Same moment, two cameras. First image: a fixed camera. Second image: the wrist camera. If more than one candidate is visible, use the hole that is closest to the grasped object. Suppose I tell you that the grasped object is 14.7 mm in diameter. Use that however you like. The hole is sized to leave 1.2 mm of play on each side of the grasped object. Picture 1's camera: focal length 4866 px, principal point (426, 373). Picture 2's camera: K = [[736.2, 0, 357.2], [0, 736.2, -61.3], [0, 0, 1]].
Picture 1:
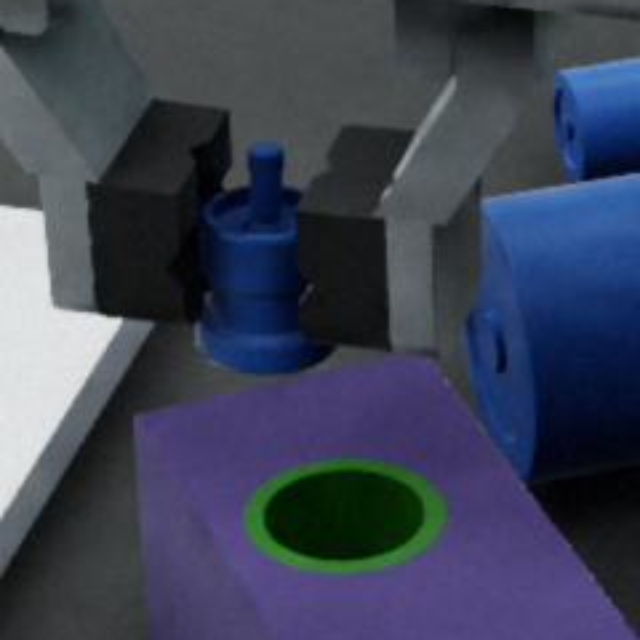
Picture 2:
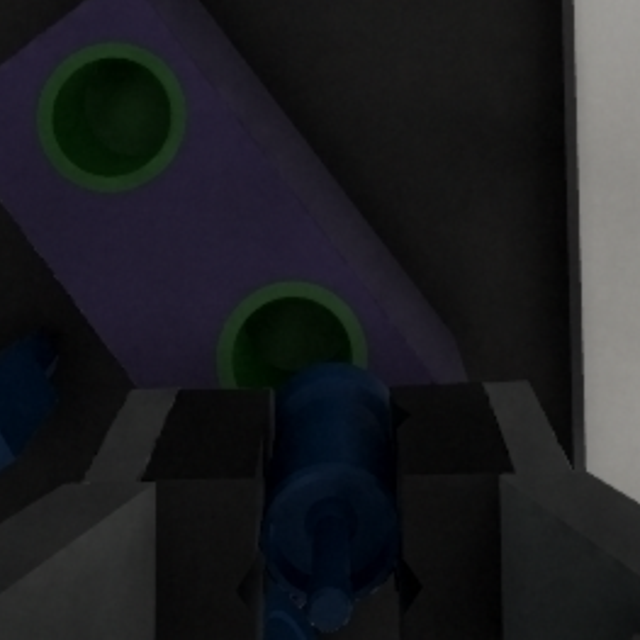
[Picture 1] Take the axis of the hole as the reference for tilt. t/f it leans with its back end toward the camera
false

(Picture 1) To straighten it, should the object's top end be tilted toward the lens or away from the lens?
Toward the lens, 5 degrees.

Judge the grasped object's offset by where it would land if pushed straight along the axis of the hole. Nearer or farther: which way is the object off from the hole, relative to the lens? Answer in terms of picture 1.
Nearer

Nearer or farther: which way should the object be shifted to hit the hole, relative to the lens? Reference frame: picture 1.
Farther

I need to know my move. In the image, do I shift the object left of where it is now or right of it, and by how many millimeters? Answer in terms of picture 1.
Right of it, 7 mm

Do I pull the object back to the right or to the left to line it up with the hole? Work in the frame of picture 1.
right

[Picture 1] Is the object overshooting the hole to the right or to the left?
left

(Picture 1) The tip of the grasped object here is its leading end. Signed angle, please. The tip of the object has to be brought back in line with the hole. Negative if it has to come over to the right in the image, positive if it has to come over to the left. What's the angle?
-2°

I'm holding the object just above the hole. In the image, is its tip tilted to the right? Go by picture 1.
No

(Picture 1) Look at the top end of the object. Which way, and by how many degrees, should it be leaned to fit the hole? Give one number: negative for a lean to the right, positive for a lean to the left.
+2°
